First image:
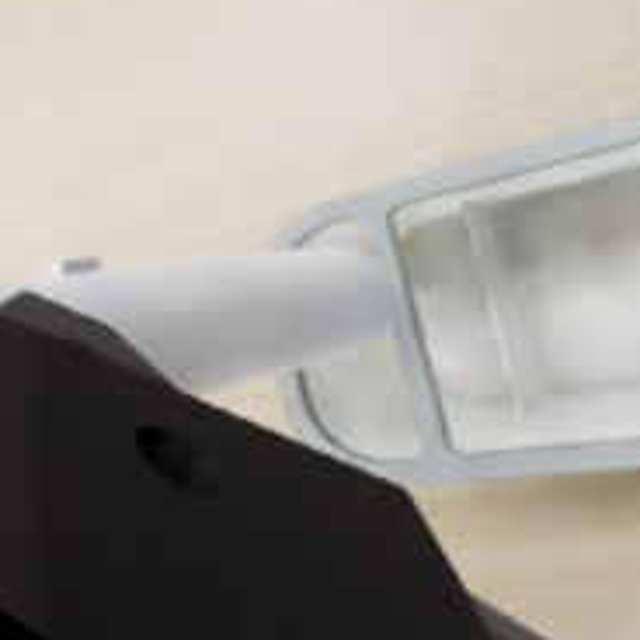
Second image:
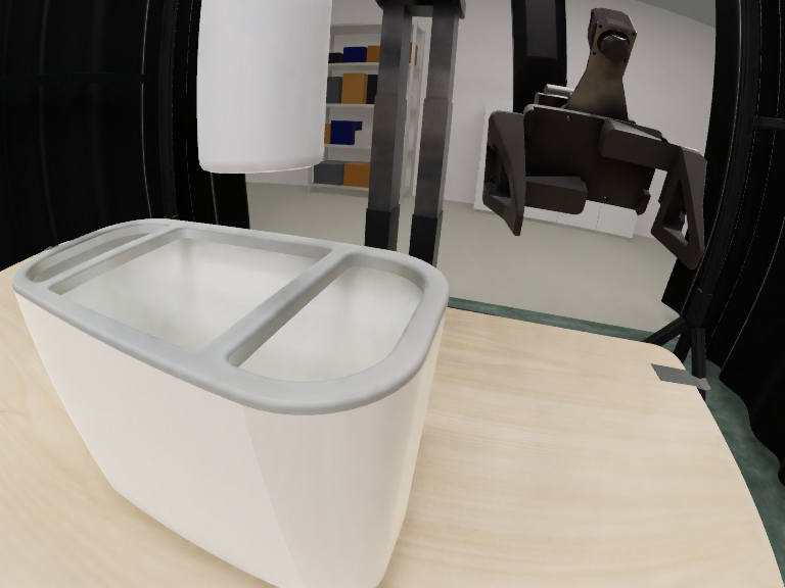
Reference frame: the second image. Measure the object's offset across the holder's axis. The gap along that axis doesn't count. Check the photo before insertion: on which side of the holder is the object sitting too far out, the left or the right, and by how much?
The left, 20.0 mm
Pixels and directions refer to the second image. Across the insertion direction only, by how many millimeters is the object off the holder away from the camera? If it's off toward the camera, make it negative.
-3.2 mm
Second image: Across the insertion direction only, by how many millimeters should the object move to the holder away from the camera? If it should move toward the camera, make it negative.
+3.2 mm
